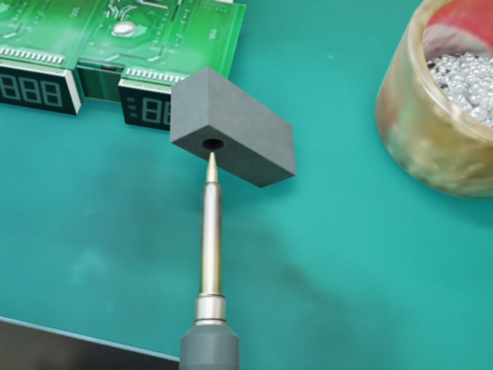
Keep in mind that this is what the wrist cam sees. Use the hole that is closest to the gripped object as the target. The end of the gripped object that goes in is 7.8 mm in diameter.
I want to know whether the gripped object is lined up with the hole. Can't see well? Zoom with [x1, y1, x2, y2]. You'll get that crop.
[140, 110, 260, 230]
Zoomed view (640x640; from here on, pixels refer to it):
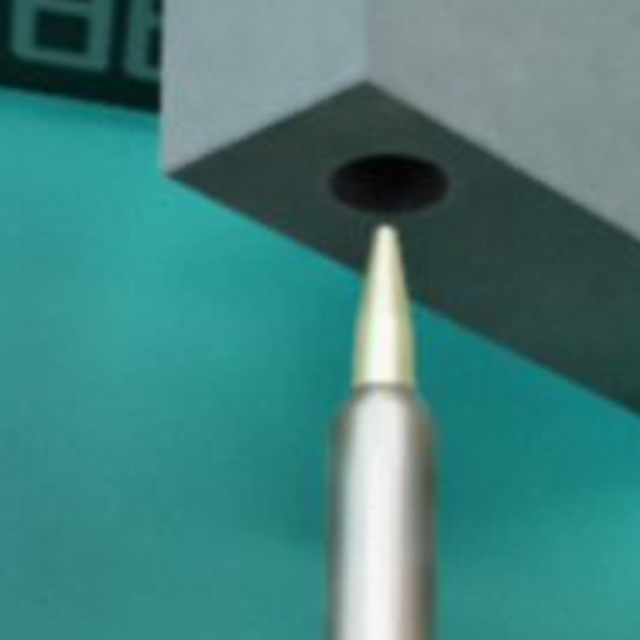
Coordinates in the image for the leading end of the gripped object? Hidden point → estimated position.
[385, 226]
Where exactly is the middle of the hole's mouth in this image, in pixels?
[388, 184]
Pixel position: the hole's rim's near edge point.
[388, 154]
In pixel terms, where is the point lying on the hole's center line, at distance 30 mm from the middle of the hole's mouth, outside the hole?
[393, 554]
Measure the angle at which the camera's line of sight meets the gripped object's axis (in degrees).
61°
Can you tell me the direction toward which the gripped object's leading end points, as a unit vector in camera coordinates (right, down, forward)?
[-0.02, -0.90, 0.43]
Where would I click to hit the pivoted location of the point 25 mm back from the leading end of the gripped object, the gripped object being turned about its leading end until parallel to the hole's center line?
[388, 544]
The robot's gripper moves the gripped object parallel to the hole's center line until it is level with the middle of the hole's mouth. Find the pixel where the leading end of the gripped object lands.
[384, 151]
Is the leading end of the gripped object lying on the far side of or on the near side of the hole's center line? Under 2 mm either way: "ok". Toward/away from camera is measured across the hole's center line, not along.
near side
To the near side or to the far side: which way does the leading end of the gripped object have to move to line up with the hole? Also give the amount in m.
far side, 0.0049 m
